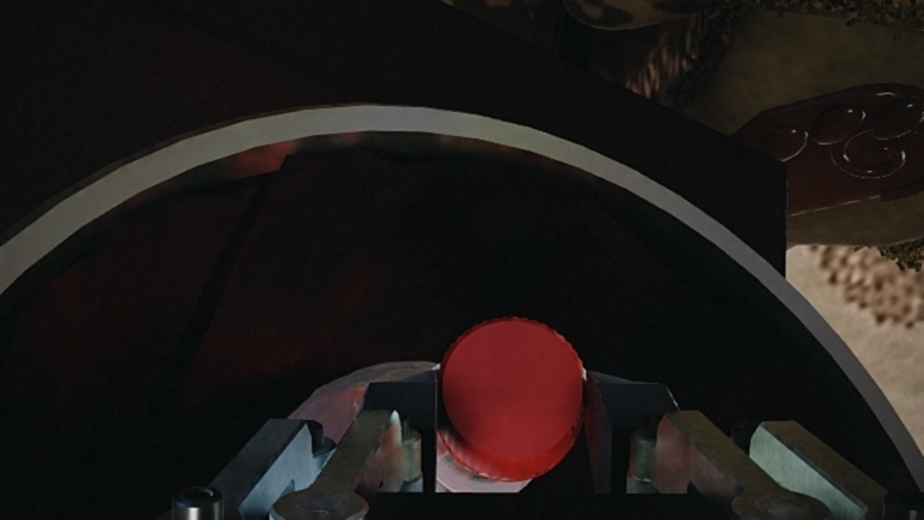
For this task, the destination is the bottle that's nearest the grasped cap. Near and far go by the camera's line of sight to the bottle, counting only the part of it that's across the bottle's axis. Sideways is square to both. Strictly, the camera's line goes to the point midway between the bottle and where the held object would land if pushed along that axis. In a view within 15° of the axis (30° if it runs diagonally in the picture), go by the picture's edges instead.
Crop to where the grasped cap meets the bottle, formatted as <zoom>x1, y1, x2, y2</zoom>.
<zoom>300, 200, 620, 520</zoom>
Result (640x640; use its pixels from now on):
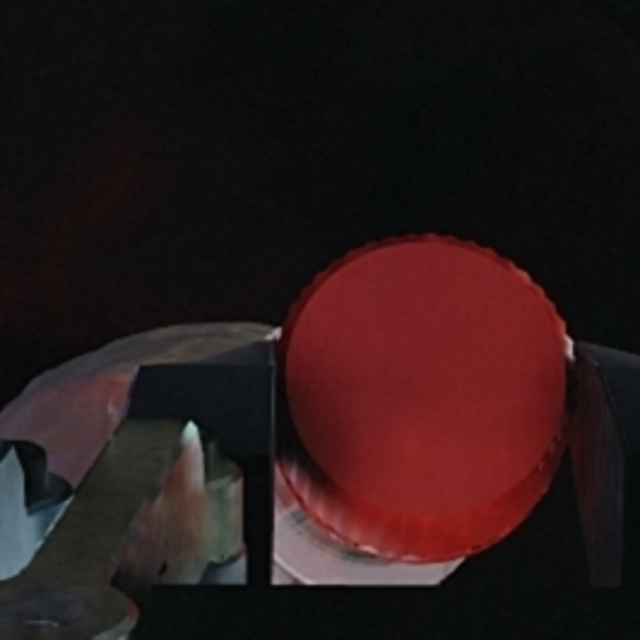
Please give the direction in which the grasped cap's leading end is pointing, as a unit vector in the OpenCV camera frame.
[-0.02, 0.36, 0.93]
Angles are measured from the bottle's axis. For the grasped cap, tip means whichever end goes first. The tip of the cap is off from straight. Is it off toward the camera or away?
away
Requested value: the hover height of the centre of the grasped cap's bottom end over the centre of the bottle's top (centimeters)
1.23
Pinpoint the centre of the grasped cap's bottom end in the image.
[415, 418]
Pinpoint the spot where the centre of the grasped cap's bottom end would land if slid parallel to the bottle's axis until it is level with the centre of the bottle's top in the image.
[363, 452]
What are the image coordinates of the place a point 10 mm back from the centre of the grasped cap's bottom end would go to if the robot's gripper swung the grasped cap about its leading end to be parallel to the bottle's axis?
[461, 387]
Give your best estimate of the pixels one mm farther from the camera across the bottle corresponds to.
7.8
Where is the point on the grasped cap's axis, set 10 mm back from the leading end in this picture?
[421, 394]
